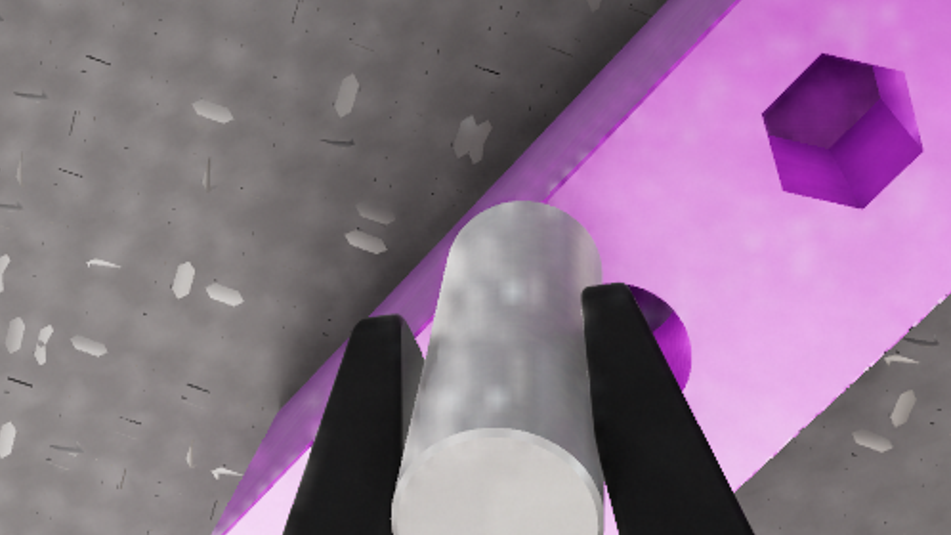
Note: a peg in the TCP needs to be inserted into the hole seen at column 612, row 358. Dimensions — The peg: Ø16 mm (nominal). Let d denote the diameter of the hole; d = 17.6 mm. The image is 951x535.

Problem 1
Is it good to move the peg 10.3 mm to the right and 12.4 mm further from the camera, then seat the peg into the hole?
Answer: No. Tilt the peg's back end 5 degrees nearer to the camera, pivoting on its leading end. Then make that move, and guide it straight in.
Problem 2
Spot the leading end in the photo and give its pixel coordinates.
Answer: (524, 272)
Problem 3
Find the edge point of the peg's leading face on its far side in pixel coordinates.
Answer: (518, 342)
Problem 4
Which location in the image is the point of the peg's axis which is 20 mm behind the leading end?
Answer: (515, 356)
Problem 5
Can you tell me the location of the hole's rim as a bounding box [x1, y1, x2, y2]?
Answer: [534, 282, 692, 431]
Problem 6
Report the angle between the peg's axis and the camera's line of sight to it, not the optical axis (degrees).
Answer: 23
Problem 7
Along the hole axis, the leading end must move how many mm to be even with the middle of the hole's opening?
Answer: 10.7 mm
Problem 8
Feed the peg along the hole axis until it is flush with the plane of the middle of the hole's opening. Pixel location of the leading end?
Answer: (530, 243)
